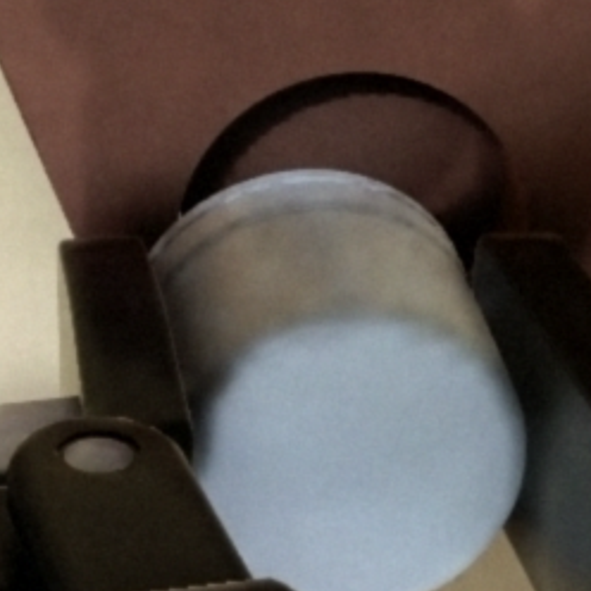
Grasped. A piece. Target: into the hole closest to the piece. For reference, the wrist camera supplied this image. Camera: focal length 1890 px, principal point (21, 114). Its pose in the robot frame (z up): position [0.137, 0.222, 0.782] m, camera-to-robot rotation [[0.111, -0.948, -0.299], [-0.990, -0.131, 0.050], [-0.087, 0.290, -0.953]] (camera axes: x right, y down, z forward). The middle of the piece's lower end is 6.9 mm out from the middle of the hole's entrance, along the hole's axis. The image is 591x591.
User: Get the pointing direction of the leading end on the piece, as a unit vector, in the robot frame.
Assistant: [0.09, 0.13, -0.99]
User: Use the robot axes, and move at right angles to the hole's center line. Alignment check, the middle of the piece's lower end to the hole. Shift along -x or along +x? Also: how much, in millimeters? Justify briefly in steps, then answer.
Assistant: Move right ≈ 6.5 mm, along [0.31, -0.95, 0.00]
Move farther from the camera ≈ -4.7 mm, along [-0.95, -0.31, 0.00]
x: 6.5 × 0.31 + -4.7 × -0.95 = 6.5 mm
Answer: +x, 6.5 mm
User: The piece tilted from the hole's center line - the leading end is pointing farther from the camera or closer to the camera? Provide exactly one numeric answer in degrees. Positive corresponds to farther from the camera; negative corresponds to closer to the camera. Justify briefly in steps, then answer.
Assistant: If it were straight, the piece would be seen about 23° from end-on
It's seen about 31° from end-on
Its rear end leans 31 - 23 = 8° farther from the camera, so its leading end points closer to the camera
Answer: -8
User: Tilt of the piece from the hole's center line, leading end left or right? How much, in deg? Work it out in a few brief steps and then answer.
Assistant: Leading end at (294, 321)
20 mm back along its center line: (334, 441)
If it were straight, that would be at (306, 419)
The difference has a component of 23.6 px right
At about 12.41 px/mm, that's 23.6 / 12.41 = 1.9 mm
Its rear end leans asin(1.9 / 20) = 5° that way, so its leading end points left
Answer: left, 5°
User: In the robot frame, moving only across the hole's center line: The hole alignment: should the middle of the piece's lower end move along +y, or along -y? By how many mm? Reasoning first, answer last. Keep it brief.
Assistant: Move right ≈ 6.5 mm, along [0.31, -0.95, 0.00]
Move farther from the camera ≈ -4.7 mm, along [-0.95, -0.31, 0.00]
y: 6.5 × -0.95 + -4.7 × -0.31 = -4.7 mm
Answer: -y, 4.7 mm
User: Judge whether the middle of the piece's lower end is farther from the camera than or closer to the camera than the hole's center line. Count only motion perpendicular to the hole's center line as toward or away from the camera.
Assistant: farther
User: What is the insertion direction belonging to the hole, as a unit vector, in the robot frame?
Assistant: [0.00, 0.00, -1.00]
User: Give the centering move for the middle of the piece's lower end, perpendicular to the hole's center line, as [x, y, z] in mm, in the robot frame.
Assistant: [6.5, -4.7, 0.0]
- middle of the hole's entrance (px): (350, 236)
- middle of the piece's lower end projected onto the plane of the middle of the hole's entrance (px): (290, 293)
